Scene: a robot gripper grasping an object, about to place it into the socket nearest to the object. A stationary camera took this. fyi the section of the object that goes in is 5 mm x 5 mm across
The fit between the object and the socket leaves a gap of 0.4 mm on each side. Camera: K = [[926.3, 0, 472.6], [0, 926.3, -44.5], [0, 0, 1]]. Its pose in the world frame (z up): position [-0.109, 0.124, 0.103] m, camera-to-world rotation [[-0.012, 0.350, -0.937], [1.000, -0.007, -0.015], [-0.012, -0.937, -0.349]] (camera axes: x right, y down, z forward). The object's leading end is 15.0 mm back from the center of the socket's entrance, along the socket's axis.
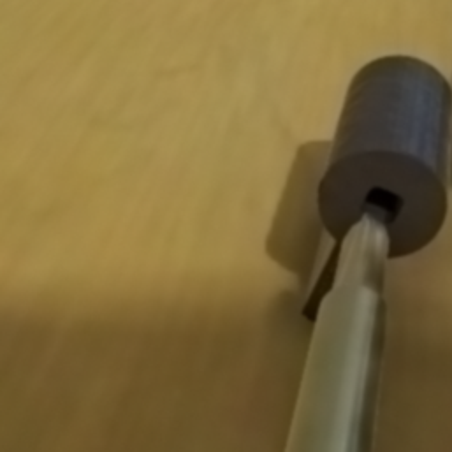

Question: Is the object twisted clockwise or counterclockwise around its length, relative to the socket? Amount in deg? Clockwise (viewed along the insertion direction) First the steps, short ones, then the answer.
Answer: Across its leading end, its midline runs from x=363, y=213 to x=376, y=224
Matched to the socket, that would run from x=361, y=214 to x=377, y=222
So it's rolled about 14° clockwise
So: 14° clockwise

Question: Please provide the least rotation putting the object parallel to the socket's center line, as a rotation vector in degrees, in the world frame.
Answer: [0, 8, -2]

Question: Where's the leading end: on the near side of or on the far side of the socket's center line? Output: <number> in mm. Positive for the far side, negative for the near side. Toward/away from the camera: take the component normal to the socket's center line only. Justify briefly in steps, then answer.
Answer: Leading end at x=369, y=218, socket at x=382, y=205
Gap along the axis ≈ 15.0 mm
Pushed straight in, it lands at x=381, y=157
Its miss has a component of 47.3 px to the near side
Scale that way ≈ 5.59 px/mm
Offset = 47.3 / 5.59 = 8.5 mm
So: -8.5

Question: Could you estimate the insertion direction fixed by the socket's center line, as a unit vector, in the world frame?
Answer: [-1.00, 0.00, 0.00]

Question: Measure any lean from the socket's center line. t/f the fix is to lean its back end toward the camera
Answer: false

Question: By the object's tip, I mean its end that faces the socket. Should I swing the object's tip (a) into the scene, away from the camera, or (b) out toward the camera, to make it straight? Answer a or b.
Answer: b

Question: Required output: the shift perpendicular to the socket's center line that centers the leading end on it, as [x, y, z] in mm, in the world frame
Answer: [0.0, -0.3, -8.6]

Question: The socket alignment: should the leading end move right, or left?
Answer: Right

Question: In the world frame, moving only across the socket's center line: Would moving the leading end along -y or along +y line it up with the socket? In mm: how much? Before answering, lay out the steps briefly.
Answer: Move right ≈ 1.4 mm, along [0.00, 0.98, -0.20]
Move to the far side ≈ 8.5 mm, along [0.00, -0.20, -0.98]
y: 1.4 × 0.98 + 8.5 × -0.2 = -0.3 mm
So: 0.3 mm -y
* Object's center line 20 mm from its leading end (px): x=355, y=304
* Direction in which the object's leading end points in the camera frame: [-0.02, -0.21, 0.98]
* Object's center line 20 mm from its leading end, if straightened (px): x=349, y=325
